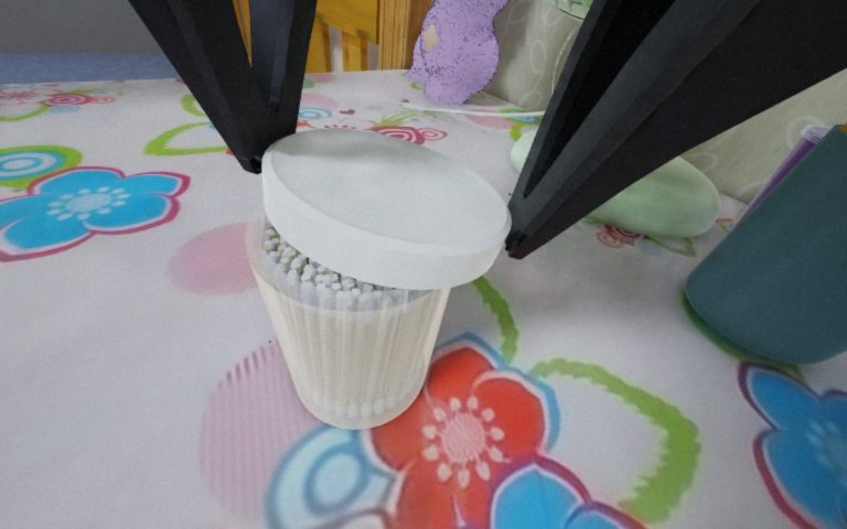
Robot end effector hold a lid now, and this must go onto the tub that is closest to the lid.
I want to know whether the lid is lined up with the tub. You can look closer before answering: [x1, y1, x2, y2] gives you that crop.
[120, 30, 580, 490]
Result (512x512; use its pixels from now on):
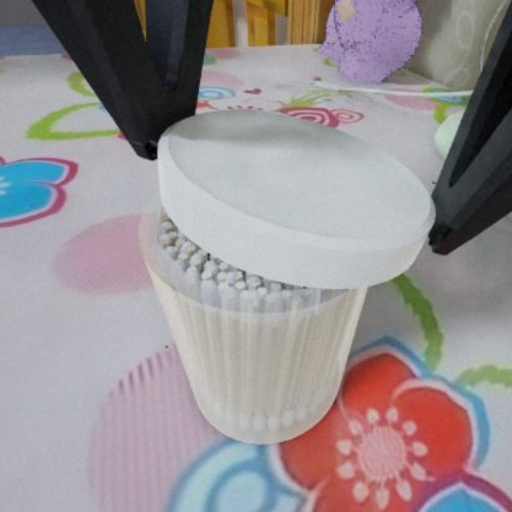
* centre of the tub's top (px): (268,216)
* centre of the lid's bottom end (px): (300,199)
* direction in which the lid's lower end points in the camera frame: [-0.27, 0.76, 0.60]
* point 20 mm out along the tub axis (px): (268,133)
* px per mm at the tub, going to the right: 4.4
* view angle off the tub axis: 53°
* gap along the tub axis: 6.9 mm
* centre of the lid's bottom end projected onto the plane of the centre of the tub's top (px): (299,224)
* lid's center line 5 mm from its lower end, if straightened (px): (302,179)
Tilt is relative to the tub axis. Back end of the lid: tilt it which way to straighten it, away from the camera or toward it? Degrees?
Toward the camera, 5°
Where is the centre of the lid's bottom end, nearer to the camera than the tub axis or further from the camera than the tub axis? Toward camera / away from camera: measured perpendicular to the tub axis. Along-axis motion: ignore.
nearer
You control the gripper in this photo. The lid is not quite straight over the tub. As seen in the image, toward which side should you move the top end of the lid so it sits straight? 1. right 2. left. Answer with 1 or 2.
2
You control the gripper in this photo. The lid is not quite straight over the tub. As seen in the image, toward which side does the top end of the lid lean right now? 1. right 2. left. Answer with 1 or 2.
1
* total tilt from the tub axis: 9°
